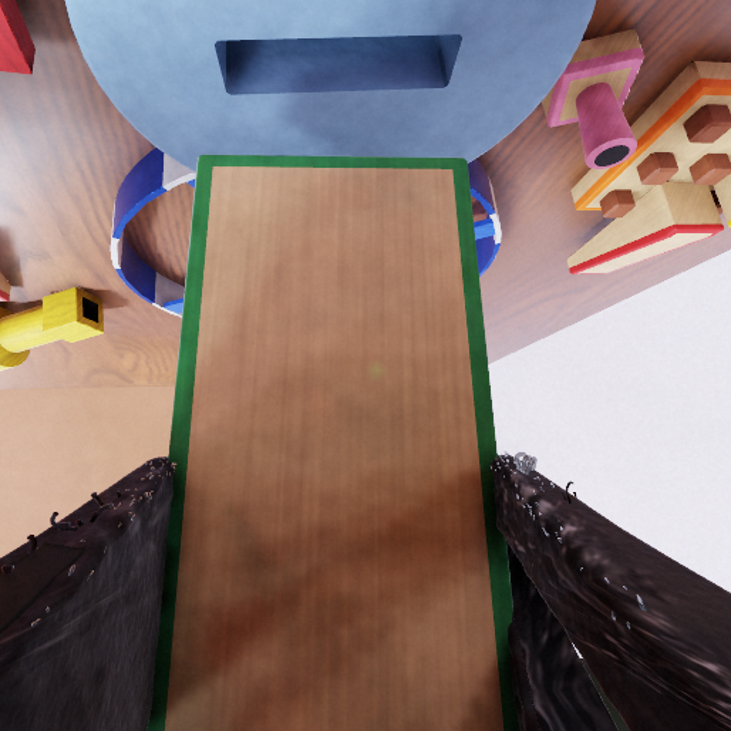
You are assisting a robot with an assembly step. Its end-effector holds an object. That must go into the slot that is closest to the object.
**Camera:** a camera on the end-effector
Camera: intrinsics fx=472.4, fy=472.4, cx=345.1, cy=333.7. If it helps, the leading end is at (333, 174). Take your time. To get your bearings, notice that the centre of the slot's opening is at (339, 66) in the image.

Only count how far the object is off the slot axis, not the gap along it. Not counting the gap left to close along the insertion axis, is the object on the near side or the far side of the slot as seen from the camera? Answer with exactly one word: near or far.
near
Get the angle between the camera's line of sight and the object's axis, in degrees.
54.0
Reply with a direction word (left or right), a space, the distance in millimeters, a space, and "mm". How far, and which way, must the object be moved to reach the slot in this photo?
right 4 mm
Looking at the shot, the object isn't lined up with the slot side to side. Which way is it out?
Left
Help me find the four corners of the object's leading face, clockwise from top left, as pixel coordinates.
(196, 151), (468, 154), (451, 193), (212, 191)
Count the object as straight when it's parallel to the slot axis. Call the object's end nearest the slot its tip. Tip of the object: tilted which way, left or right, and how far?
4.0° to the right
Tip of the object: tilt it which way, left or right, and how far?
4.0° to the left
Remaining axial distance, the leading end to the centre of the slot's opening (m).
0.036 m
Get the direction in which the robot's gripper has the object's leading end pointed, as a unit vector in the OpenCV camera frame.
[-0.01, -0.95, 0.30]
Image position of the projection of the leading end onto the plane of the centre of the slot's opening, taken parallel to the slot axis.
(323, 62)
